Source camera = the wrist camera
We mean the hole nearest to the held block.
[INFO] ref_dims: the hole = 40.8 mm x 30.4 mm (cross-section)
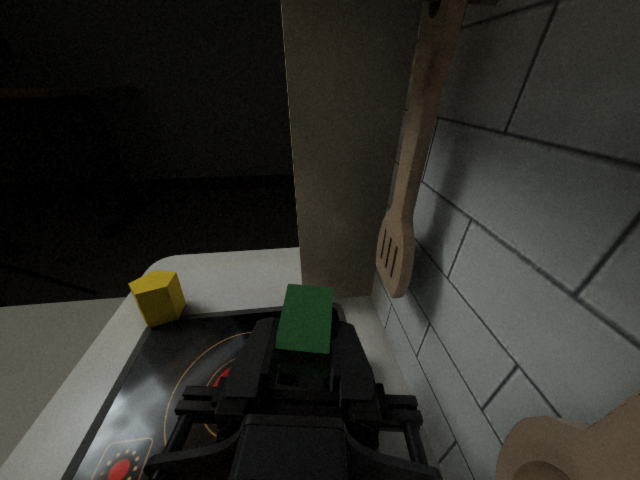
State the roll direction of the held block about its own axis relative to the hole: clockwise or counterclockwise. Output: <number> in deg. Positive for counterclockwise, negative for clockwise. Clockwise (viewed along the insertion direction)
3

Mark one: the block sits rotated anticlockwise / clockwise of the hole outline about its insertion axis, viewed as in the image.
anticlockwise

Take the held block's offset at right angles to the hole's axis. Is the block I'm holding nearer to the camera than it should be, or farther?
It's nearer than it should be.

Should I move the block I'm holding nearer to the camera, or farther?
I should move it farther.

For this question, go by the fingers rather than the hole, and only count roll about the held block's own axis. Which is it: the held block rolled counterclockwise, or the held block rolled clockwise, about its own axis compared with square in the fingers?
Clockwise

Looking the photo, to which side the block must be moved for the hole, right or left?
Left

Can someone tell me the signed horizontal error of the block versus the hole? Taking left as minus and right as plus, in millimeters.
+2.2 mm

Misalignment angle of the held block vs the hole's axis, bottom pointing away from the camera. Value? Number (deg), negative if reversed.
13

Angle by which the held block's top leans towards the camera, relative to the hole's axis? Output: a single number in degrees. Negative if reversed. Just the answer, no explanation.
13

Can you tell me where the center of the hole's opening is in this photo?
(305, 357)

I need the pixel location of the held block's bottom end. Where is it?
(308, 344)

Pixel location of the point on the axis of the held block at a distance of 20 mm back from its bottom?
(307, 330)

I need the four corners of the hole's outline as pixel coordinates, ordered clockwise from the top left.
(291, 330), (329, 335), (322, 390), (276, 383)

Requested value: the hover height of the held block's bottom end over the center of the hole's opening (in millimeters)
23.4

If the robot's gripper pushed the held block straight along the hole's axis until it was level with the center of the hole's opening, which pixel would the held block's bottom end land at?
(309, 364)

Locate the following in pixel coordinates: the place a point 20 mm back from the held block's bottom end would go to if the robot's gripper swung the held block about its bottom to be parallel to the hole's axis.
(307, 323)
